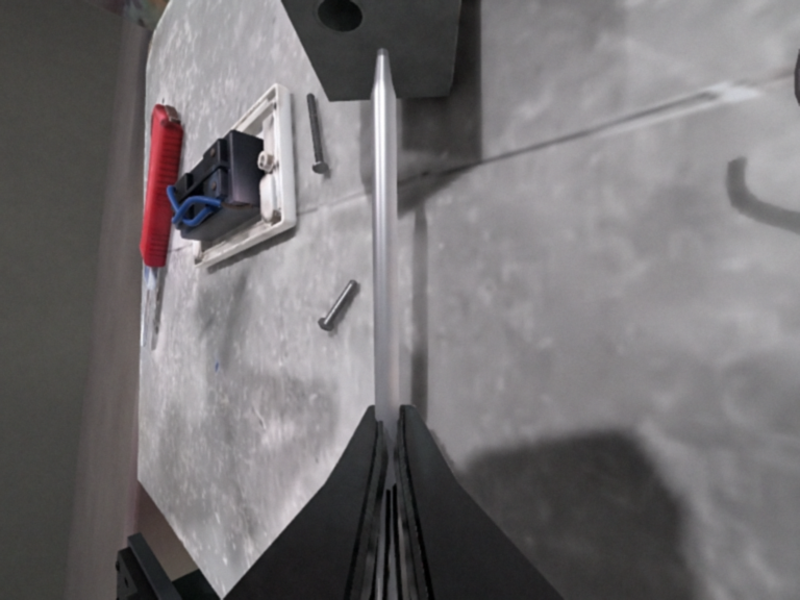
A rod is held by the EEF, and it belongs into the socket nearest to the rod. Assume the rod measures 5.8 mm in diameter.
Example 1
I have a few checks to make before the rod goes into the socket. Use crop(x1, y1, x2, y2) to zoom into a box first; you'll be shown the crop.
crop(240, 0, 500, 260)
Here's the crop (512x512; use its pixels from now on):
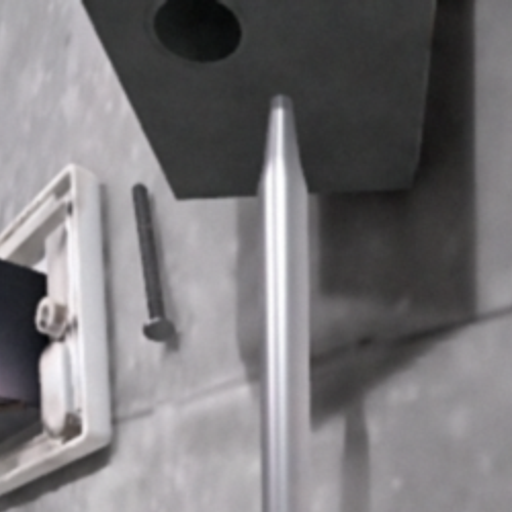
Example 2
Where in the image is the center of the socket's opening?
(198, 30)
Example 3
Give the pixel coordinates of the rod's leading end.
(281, 101)
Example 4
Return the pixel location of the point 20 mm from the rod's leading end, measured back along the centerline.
(283, 279)
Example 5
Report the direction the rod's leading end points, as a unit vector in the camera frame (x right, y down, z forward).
[-0.01, -1.00, -0.05]
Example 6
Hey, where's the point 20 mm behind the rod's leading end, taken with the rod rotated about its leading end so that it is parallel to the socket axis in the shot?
(282, 274)
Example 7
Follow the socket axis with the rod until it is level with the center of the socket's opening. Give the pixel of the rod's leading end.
(280, 37)
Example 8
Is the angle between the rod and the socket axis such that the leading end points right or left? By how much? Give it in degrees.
1 degree left
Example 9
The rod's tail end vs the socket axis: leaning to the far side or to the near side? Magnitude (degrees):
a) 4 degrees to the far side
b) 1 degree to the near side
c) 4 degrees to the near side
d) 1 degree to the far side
a
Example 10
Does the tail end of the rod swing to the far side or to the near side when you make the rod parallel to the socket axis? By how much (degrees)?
4 degrees to the near side
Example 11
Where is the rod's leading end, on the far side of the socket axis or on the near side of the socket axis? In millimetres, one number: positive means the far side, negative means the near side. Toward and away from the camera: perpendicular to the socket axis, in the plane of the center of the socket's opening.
0.1
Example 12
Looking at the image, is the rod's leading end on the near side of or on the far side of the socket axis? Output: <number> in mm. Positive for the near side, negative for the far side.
-0.1
